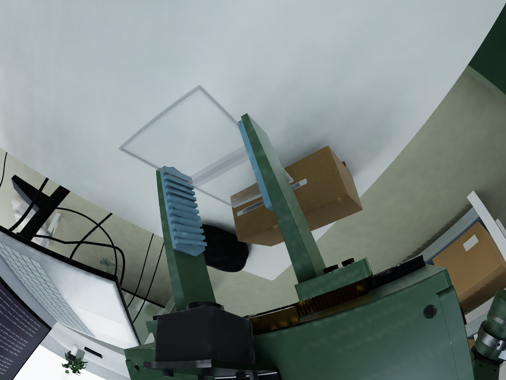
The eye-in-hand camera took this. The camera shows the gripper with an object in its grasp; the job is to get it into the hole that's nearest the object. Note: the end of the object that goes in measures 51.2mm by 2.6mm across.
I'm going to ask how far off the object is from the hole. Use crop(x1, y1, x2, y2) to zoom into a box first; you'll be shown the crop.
crop(70, 30, 350, 310)
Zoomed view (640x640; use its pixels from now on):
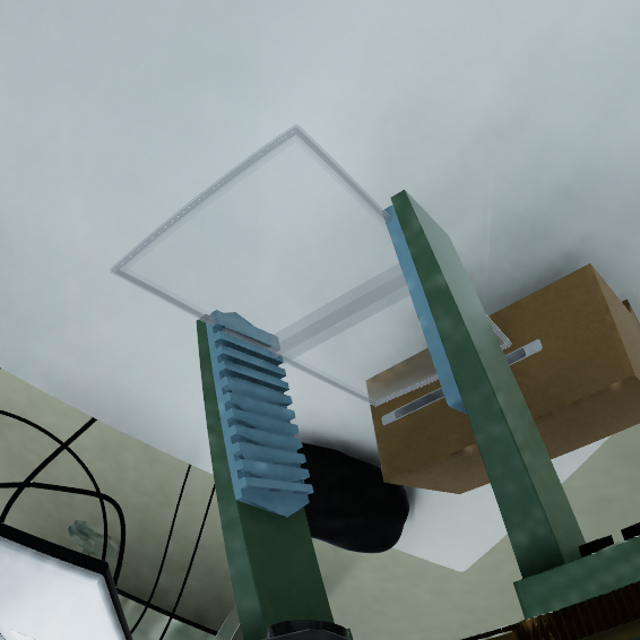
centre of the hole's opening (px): (456, 385)
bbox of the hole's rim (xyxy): [394, 350, 525, 416]
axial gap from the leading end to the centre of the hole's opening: 5.3 mm
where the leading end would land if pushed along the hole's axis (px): (449, 380)

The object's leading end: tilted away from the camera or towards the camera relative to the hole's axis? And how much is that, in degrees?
away, 6°

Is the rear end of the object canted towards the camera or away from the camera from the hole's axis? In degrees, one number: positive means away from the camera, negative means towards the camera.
-6

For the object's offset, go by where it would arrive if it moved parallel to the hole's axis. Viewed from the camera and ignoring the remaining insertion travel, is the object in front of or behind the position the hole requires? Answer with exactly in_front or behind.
behind

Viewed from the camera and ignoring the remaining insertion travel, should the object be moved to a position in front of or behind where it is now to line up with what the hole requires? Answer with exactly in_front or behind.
in_front

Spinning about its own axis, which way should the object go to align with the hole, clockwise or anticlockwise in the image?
It should go clockwise.

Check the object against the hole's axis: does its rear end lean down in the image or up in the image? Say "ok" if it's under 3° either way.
up

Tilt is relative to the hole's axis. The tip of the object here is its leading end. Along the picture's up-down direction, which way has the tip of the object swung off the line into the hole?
Downward

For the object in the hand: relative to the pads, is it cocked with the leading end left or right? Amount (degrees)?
0°
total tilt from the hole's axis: 8°
